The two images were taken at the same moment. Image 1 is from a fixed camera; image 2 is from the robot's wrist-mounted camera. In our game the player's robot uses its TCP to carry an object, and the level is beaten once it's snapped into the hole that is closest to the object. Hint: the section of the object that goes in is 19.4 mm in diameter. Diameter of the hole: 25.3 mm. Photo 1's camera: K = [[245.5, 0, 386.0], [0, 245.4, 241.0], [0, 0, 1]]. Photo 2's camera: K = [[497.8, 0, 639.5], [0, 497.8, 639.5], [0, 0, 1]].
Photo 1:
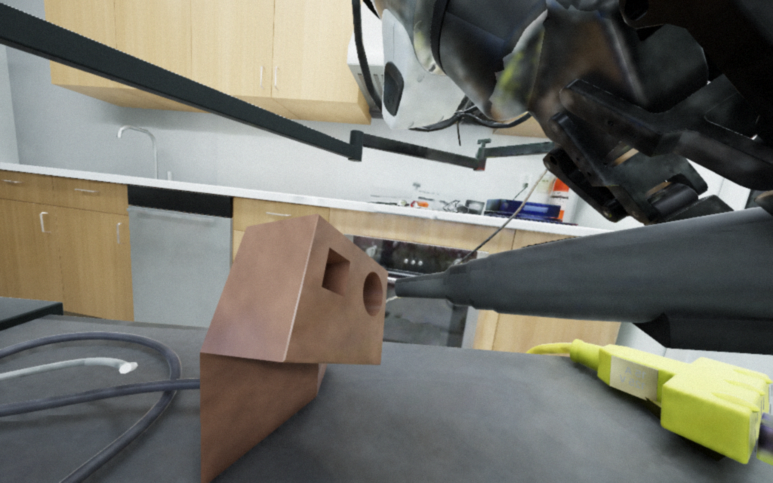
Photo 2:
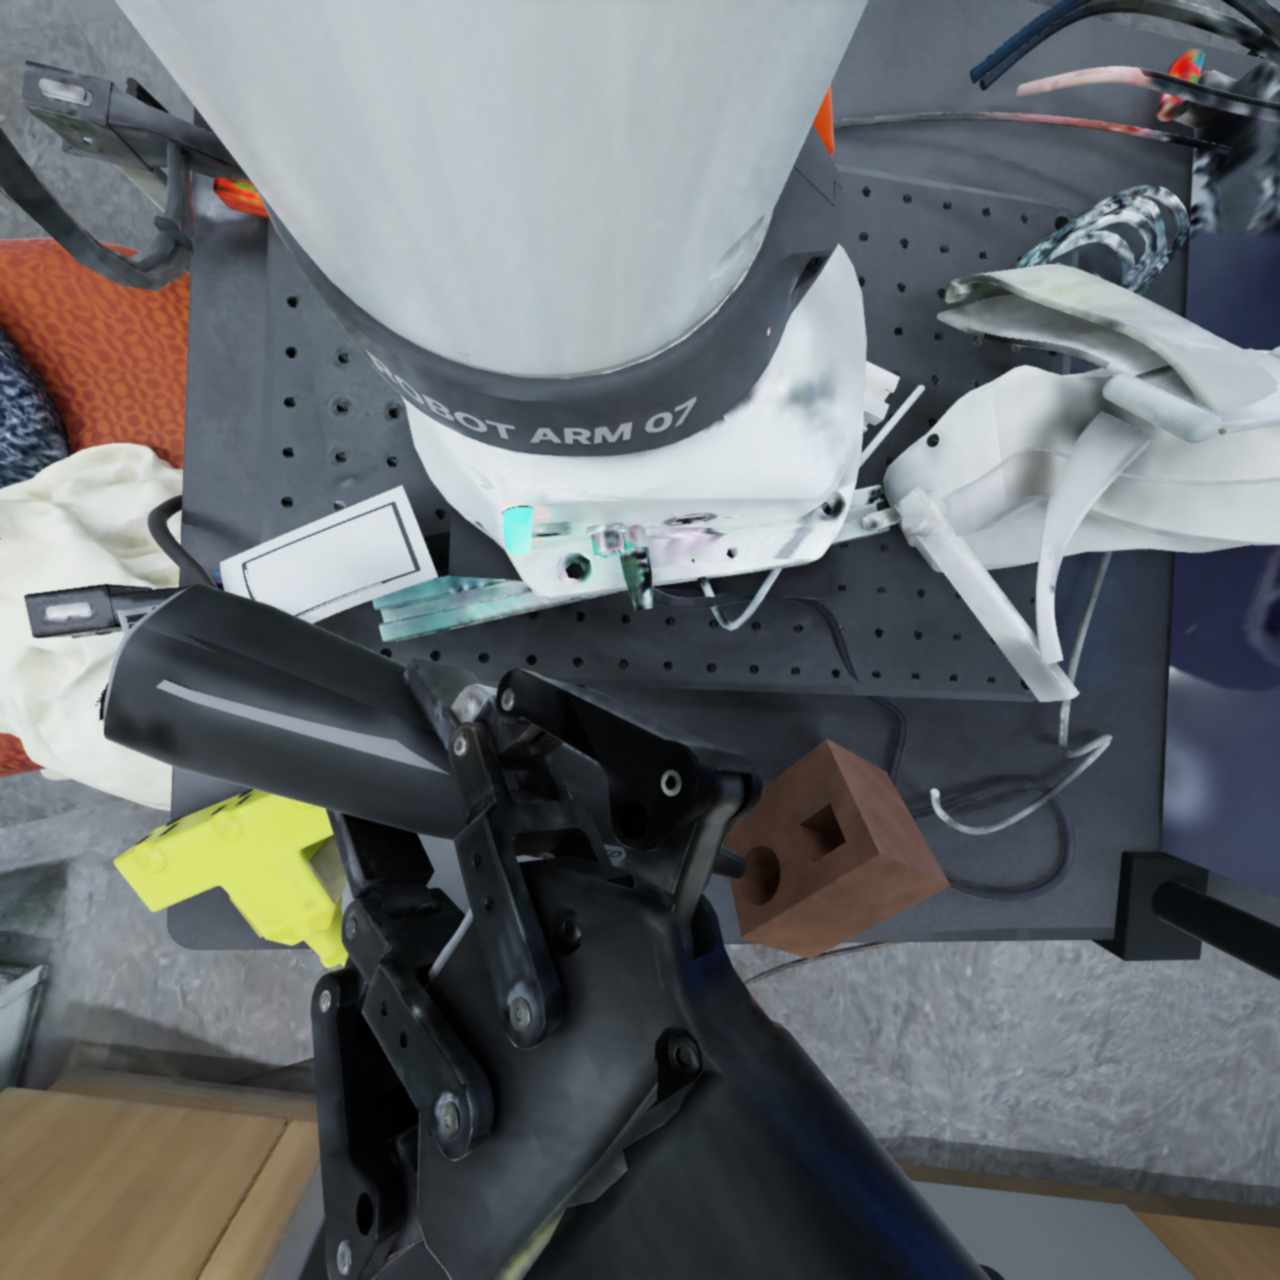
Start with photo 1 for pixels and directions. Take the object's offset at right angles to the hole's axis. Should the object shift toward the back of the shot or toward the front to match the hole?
Toward the back
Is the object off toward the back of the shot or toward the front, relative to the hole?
Toward the front
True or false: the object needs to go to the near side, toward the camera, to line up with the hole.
False
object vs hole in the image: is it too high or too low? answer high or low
high
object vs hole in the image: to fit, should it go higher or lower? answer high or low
low
